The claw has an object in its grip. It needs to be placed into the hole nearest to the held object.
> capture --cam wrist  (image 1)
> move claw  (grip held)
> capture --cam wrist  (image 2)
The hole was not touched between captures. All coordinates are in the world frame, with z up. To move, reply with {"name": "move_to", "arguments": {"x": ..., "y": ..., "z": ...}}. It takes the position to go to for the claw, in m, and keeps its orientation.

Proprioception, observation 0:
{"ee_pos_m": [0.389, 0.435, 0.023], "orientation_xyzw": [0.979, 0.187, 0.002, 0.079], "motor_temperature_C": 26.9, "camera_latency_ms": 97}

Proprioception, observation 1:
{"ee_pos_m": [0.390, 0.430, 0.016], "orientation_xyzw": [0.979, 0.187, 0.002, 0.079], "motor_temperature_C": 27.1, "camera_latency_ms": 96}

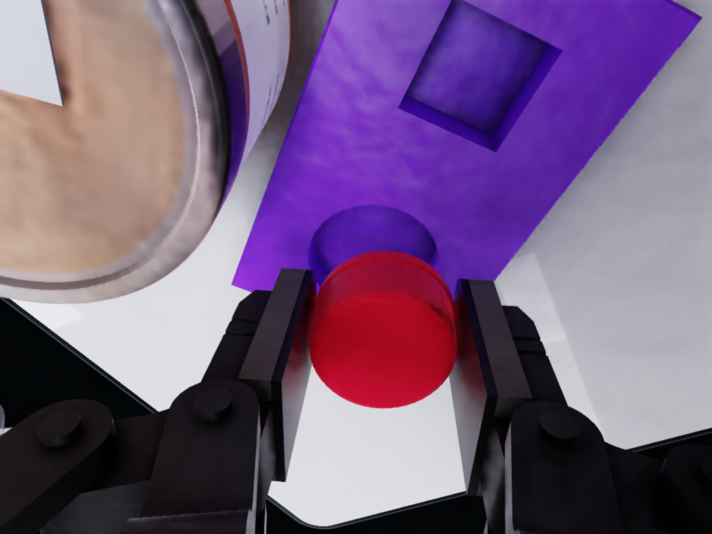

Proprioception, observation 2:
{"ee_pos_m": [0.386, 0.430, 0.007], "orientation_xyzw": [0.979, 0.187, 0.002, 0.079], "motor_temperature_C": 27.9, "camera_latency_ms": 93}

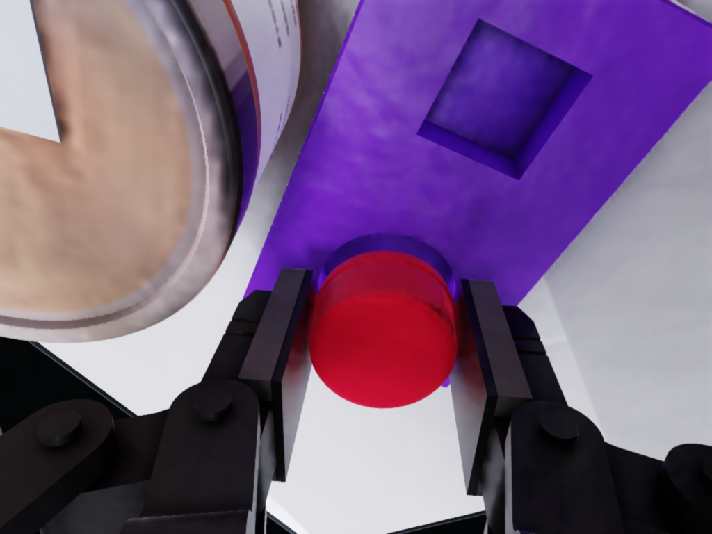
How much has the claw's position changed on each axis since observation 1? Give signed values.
[-0.004, 0.000, -0.009]
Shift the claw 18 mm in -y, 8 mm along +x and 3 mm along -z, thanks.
{"name": "move_to", "arguments": {"x": 0.394, "y": 0.412, "z": 0.004}}
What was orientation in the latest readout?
[0.979, 0.187, 0.002, 0.079]
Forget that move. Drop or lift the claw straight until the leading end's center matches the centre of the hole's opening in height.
{"name": "move_to", "arguments": {"x": 0.386, "y": 0.430, "z": -0.005}}
